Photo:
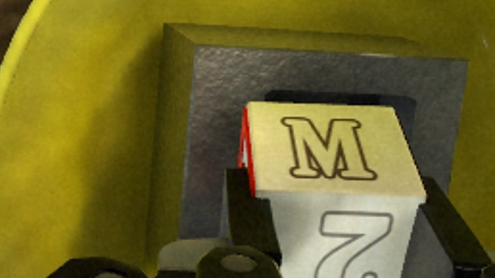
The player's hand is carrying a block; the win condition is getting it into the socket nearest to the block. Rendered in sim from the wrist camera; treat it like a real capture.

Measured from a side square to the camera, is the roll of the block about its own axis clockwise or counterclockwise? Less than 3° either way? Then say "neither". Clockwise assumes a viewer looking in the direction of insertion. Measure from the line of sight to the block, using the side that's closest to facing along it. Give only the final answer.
clockwise

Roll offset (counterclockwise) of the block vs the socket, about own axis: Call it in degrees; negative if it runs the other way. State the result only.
5

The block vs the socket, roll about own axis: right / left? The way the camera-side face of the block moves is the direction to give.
left

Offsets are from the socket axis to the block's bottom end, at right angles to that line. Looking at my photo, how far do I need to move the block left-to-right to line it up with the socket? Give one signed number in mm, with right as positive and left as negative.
+10.3 mm

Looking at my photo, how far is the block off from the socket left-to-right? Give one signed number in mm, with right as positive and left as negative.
-10.3 mm

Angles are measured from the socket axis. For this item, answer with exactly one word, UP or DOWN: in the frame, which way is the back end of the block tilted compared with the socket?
DOWN

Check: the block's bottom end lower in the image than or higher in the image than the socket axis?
higher

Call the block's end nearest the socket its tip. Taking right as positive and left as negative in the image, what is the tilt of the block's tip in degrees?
12°

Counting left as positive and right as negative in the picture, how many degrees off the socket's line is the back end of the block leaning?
12°
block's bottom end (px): [311, 162]
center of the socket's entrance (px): [332, 167]
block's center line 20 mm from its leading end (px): [324, 220]
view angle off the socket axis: 28°
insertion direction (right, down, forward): [-0.20, -0.23, 0.95]
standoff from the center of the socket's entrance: 12.9 mm
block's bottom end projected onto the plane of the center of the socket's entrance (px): [291, 146]
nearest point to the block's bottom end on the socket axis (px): [354, 184]
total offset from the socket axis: 11.7 mm
